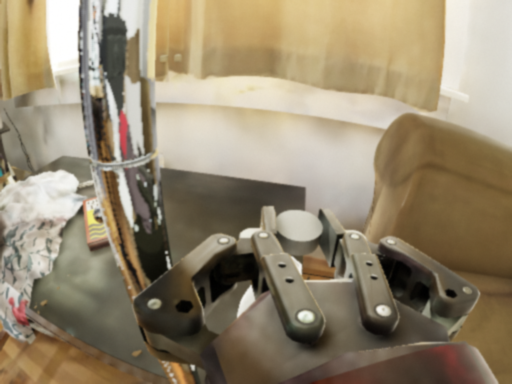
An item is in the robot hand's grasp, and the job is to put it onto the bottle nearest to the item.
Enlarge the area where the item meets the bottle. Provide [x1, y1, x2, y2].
[260, 200, 360, 300]
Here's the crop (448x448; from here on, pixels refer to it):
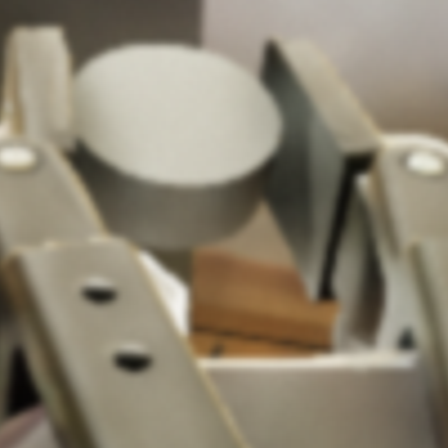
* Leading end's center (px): (162, 174)
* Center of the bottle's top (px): (109, 300)
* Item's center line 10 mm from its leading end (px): (172, 120)
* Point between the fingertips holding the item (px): (159, 94)
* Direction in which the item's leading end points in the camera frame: [-0.04, 0.84, 0.55]
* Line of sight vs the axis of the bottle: 45.7°
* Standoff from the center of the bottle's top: 20 mm
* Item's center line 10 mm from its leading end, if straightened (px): (173, 117)
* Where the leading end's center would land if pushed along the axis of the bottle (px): (141, 276)

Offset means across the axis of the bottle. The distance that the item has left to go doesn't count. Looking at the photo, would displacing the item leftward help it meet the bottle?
Yes

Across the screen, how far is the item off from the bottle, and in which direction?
4 mm to the right

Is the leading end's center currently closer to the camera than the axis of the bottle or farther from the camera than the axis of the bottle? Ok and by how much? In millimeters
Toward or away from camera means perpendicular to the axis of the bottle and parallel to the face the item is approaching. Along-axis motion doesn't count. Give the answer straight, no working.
6 mm farther

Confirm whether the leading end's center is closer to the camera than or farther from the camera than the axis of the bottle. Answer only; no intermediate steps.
Farther

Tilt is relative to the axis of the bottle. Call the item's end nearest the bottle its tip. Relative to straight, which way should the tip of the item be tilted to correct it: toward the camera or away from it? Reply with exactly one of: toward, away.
toward
